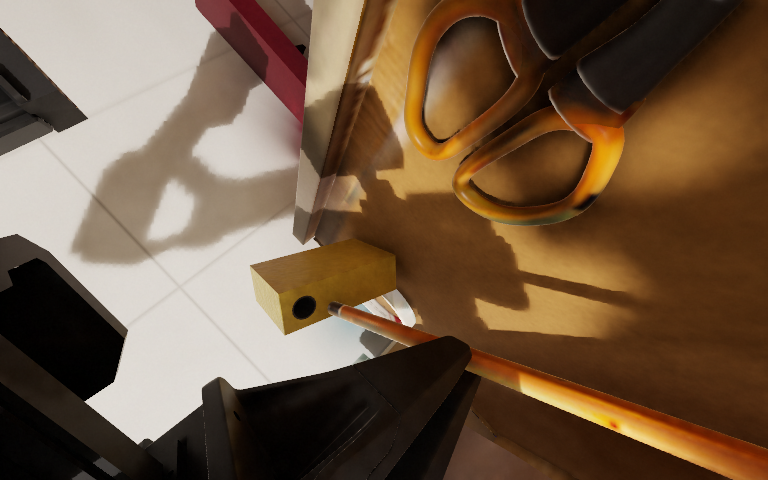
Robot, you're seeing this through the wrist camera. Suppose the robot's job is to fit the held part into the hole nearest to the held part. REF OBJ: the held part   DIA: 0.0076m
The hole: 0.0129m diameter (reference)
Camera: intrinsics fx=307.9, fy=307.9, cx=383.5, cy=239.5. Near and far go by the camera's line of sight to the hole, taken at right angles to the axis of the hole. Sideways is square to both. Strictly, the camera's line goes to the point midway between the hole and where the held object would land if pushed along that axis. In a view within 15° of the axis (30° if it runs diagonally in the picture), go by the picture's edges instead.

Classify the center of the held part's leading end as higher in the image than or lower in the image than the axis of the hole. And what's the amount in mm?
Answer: higher, 10 mm
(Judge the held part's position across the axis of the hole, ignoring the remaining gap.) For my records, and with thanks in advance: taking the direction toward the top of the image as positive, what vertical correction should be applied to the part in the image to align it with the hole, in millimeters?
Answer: -10 mm
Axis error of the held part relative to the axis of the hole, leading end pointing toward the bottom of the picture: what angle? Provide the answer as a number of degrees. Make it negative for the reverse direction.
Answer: 10
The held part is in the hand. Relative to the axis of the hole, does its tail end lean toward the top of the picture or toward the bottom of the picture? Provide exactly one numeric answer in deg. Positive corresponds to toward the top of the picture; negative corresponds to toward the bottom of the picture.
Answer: 10
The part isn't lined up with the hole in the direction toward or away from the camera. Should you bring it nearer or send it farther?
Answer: Nearer
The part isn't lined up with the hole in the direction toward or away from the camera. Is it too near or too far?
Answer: Too far
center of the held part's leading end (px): [331, 307]
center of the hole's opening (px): [304, 307]
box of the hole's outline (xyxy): [293, 297, 314, 317]
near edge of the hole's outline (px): [297, 301]
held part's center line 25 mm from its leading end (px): [358, 317]
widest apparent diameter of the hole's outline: 24 px
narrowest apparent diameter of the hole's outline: 18 px
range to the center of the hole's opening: 18.9 cm
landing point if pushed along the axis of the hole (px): [319, 297]
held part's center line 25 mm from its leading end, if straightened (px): [356, 327]
